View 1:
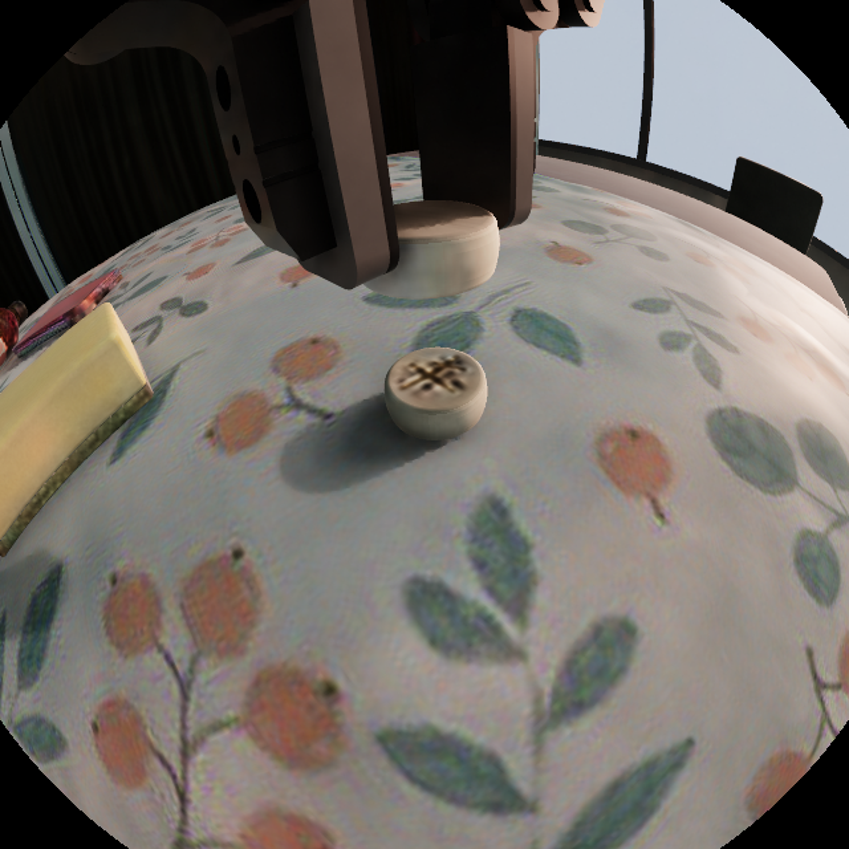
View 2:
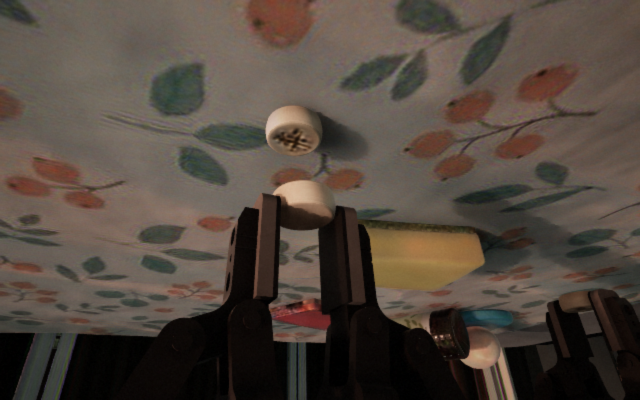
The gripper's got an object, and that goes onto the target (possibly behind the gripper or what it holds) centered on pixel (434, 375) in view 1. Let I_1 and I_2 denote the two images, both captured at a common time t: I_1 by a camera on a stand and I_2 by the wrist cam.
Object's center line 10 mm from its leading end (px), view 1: (422, 216)
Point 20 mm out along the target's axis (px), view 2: (294, 179)
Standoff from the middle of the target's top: 28.5 mm
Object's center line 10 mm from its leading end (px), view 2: (303, 218)
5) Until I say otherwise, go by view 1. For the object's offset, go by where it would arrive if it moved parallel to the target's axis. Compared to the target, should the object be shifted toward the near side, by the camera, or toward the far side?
Toward the far side, 3.9 mm.
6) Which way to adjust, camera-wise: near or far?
Far.
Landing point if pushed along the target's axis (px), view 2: (302, 138)
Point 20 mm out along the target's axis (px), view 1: (429, 299)
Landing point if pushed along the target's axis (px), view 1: (434, 386)
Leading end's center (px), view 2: (303, 195)
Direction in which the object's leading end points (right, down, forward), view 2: [-0.05, -0.87, 0.50]
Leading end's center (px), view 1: (426, 269)
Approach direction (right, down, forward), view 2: [-0.03, -0.87, 0.49]
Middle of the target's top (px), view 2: (294, 141)
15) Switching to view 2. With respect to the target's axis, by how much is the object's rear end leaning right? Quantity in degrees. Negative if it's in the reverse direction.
1
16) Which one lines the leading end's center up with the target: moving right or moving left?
Left
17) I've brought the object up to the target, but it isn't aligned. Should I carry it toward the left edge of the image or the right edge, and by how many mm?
The left edge, 3.5 mm
